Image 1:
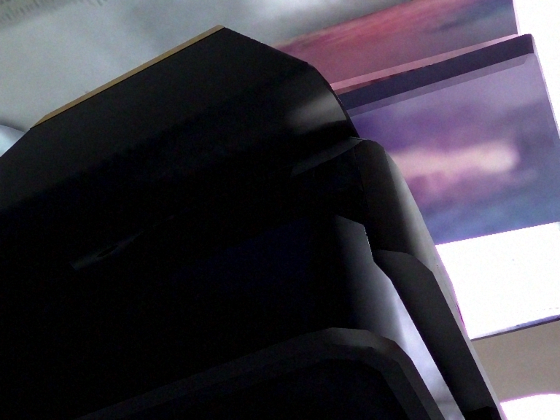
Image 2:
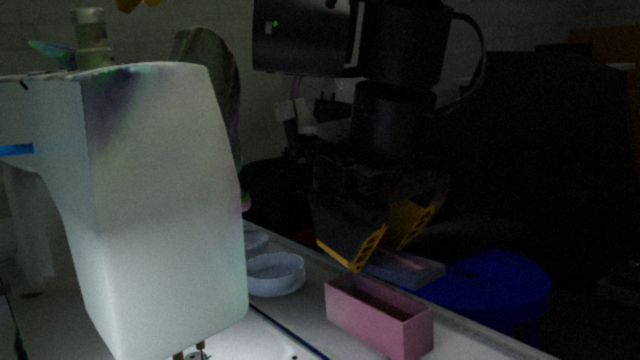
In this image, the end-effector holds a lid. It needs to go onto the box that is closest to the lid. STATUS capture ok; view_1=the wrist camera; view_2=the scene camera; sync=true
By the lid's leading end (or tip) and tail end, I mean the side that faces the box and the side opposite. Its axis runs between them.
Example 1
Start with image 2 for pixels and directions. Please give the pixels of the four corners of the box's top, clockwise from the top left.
x=323, y=282, x=352, y=270, x=434, y=308, x=402, y=324
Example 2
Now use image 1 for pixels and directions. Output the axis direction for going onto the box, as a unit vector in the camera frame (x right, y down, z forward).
[0.21, -0.65, 0.73]
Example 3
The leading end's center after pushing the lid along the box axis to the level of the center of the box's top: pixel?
x=333, y=121
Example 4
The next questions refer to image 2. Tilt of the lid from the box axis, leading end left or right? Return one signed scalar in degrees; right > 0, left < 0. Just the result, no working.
+1
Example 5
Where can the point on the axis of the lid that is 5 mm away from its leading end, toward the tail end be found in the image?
x=380, y=259
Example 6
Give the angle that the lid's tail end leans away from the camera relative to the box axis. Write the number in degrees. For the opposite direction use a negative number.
+1
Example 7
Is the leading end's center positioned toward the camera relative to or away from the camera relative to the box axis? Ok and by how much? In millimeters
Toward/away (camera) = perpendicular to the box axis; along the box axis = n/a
away, 3 mm
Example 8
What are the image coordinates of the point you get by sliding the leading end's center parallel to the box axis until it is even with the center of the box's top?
x=382, y=292
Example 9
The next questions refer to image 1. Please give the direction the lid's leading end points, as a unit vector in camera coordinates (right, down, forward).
[0.22, -0.65, 0.73]
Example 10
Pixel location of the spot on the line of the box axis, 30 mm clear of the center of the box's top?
x=315, y=223
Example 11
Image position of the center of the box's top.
x=334, y=144
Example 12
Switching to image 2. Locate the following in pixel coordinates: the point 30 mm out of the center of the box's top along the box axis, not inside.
x=373, y=260
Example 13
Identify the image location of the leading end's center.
x=381, y=264
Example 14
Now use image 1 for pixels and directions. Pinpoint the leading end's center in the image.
x=317, y=182
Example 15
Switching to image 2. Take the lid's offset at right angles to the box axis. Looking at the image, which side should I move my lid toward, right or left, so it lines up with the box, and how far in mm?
Left, 6 mm
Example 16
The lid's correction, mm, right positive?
-6 mm
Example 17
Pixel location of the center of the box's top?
x=374, y=294
